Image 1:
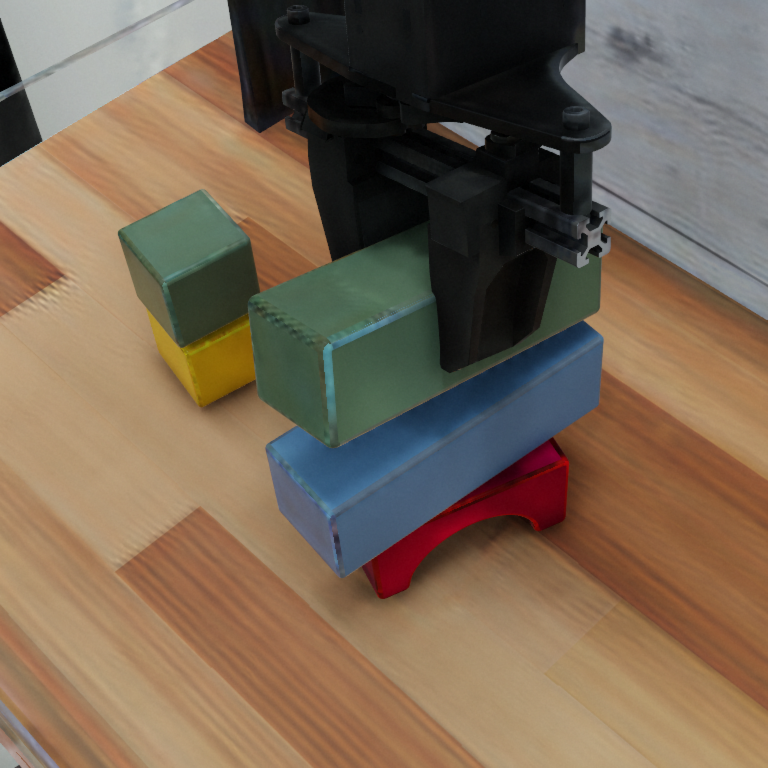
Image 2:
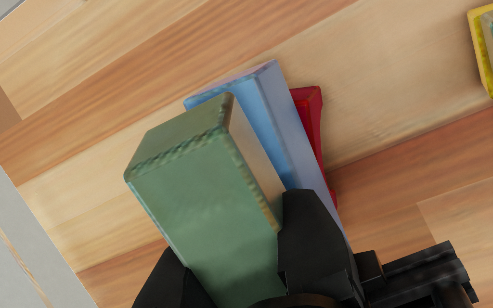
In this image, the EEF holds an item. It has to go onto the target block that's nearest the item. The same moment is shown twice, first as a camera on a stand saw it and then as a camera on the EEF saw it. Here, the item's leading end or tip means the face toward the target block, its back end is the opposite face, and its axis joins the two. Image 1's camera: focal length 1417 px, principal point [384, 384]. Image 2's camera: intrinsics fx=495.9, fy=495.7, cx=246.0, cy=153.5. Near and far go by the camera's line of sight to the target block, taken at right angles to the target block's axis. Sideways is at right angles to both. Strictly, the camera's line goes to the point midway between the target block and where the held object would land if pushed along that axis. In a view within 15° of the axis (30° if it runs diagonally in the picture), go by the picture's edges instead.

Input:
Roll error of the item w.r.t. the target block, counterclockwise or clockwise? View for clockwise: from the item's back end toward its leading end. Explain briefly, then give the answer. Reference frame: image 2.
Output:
Across its leading end, its midline runs from [214, 238] to [295, 204]
Matched to the target block, that would run from [213, 237] to [296, 205]
So it's rolled about 2° counterclockwise
Answer: counterclockwise
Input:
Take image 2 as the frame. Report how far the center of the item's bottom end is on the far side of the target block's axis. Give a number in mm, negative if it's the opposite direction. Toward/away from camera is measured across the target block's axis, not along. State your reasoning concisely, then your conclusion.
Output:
Image 2: leading end at [253, 221], target block at [266, 203]
Image 1: leading end at [435, 355], target block at [436, 389]
Let g be the gap along the axis, d the offset away from image 2's camera, and s the offset to the right in image 2
s ≈ -0.3 mm
In image 2 it looks 7.1 mm out along the axis: 0.51 g + 0.86 d = 7.1
In image 1 it looks 8.3 mm out along the axis: 0.64 g - 0.21 d + 0.74 s = 8.3
Solving: g = 13.4 mm, d = 0.3 mm
Answer: 0.3
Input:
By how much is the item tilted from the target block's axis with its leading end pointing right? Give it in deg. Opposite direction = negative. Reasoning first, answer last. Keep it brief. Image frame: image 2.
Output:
Leading end at [253, 221]
20 mm back along its center line: [252, 259]
If it were straight, that would be at [234, 253]
The difference has a component of 19.0 px right
At about 3.45 px/mm, that's 19.0 / 3.45 = 5.5 mm
Its back end leans asin(5.5 / 20) = 16° that way, so its leading end points left
Answer: -16
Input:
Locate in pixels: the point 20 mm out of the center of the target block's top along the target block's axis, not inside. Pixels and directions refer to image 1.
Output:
[433, 337]
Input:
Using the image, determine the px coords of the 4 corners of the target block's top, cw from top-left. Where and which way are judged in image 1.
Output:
[261, 445], [528, 274], [604, 335], [331, 520]
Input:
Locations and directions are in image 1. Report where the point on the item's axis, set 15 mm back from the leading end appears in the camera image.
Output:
[432, 303]
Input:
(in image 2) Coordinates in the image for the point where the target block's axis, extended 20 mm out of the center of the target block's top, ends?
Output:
[249, 231]
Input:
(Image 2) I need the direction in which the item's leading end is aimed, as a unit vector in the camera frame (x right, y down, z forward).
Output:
[0.03, -0.43, 0.90]
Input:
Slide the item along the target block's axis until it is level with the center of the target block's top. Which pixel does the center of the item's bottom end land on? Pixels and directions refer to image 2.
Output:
[265, 203]
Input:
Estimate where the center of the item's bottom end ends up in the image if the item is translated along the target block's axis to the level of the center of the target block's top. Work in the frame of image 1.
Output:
[437, 390]
